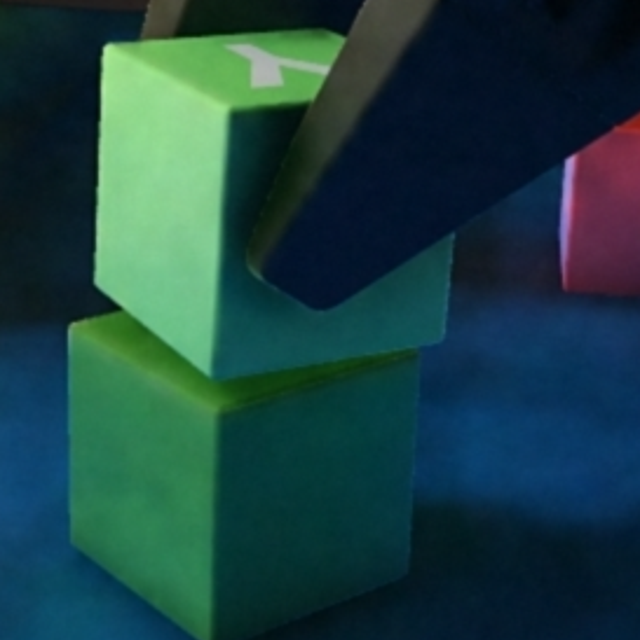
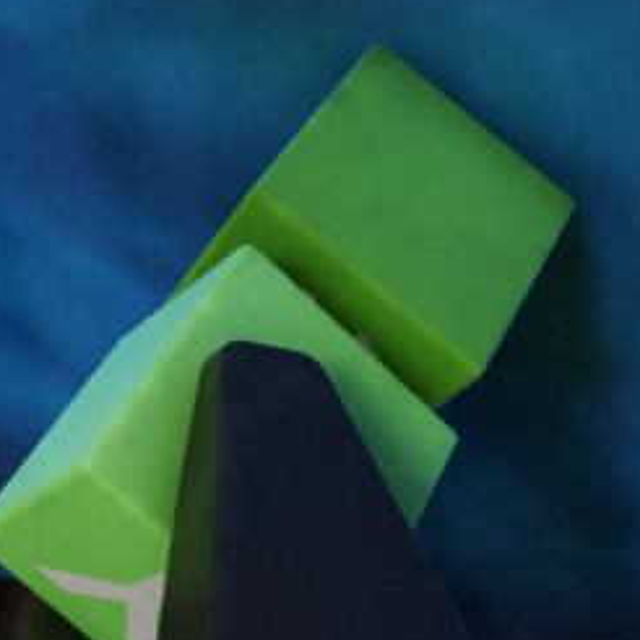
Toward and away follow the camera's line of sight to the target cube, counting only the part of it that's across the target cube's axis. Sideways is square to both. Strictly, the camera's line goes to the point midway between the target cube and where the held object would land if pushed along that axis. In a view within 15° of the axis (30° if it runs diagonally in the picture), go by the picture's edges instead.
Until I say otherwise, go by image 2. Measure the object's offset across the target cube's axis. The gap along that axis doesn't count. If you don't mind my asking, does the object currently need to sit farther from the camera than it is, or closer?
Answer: closer
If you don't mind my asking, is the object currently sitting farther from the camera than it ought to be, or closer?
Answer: farther
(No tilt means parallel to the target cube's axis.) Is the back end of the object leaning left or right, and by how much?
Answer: Right, 2°
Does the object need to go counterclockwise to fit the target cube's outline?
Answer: Yes
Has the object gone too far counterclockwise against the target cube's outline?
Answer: No
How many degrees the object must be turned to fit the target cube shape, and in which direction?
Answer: 9° counterclockwise
